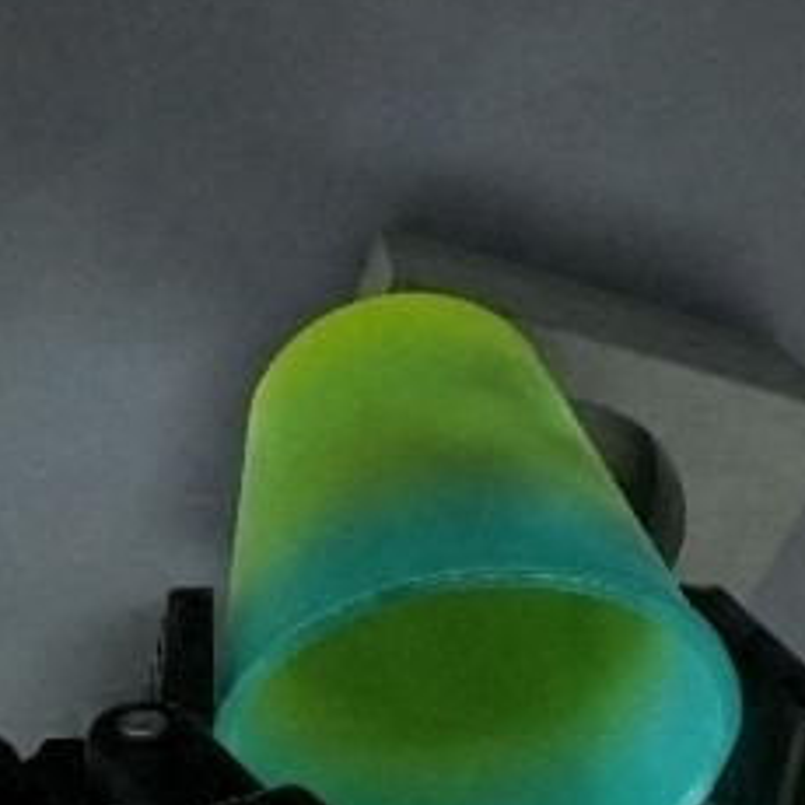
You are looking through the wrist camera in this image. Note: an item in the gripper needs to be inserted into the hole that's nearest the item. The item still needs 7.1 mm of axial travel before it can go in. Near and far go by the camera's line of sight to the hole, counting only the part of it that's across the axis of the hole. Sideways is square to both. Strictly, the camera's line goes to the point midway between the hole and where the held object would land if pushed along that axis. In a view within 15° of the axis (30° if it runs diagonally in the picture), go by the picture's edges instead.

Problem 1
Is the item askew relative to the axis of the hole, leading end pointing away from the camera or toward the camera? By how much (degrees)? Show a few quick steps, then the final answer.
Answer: If it were straight, the item would be seen about 23° from end-on
It's seen about 36° from end-on
Its back end leans 36 - 23 = 13° away from the camera, so its leading end points toward the camera
Answer: toward, 13°

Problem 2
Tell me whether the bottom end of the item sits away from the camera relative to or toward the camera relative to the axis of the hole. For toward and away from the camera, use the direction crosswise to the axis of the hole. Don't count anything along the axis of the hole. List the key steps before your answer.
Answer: Leading end at (396, 419), hole at (533, 535)
Gap along the axis ≈ 7.1 mm
Pushed straight in, it lands at (393, 404)
Its miss has a component of 165.1 px toward the camera
Scale that way ≈ 4.87 px/mm
Offset = 165.1 / 4.87 = 33.9 mm
Answer: toward

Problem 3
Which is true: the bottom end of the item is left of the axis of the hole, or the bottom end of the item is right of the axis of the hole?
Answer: left

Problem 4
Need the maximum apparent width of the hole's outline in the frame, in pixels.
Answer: 304 px

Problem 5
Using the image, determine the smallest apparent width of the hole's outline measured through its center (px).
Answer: 254 px

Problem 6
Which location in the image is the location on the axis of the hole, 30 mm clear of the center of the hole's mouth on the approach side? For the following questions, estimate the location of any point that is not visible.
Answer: (564, 619)

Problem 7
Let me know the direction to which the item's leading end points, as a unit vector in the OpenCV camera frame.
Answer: [0.00, -0.67, 0.74]

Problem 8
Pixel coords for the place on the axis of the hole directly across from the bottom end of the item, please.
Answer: (540, 553)
